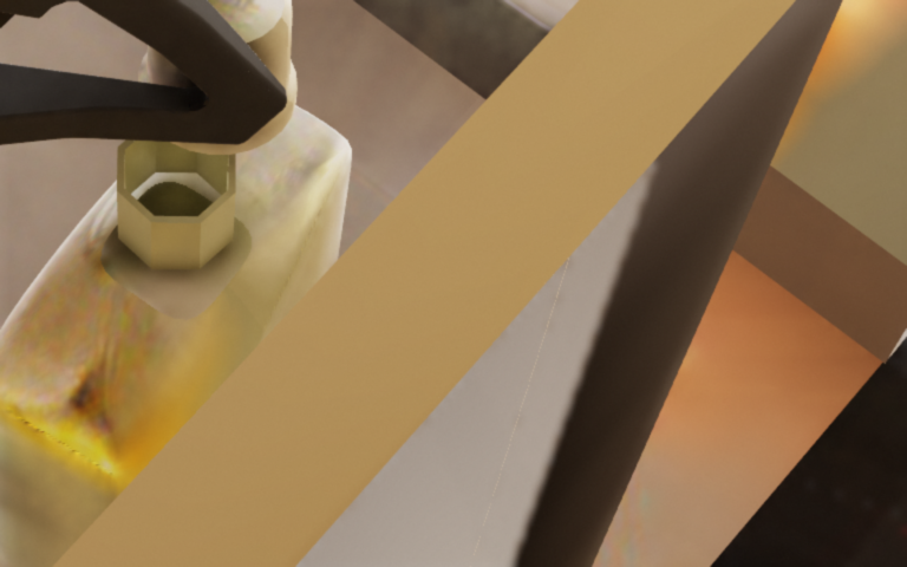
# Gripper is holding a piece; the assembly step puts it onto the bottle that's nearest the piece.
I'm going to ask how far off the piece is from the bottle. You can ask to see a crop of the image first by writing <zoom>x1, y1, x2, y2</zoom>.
<zoom>40, 0, 370, 330</zoom>
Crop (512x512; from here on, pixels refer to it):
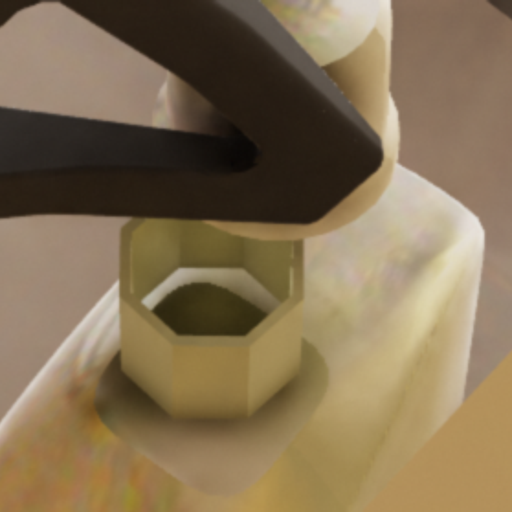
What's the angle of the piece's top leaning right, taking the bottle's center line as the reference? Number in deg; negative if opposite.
0
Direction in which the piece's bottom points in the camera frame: [-0.10, 0.60, 0.80]
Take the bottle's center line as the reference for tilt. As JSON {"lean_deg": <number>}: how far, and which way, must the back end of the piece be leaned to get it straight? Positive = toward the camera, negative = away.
{"lean_deg": 12}
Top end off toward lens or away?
away
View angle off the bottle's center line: 27 degrees
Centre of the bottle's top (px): (212, 263)
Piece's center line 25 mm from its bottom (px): (281, 6)
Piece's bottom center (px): (275, 145)
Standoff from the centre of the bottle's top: 16.5 mm
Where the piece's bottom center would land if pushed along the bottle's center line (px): (272, 208)
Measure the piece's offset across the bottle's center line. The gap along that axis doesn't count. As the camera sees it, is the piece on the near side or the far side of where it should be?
the far side
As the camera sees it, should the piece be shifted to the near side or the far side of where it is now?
the near side
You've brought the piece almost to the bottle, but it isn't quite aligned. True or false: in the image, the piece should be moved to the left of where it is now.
True
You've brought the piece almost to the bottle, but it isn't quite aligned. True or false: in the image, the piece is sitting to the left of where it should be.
False
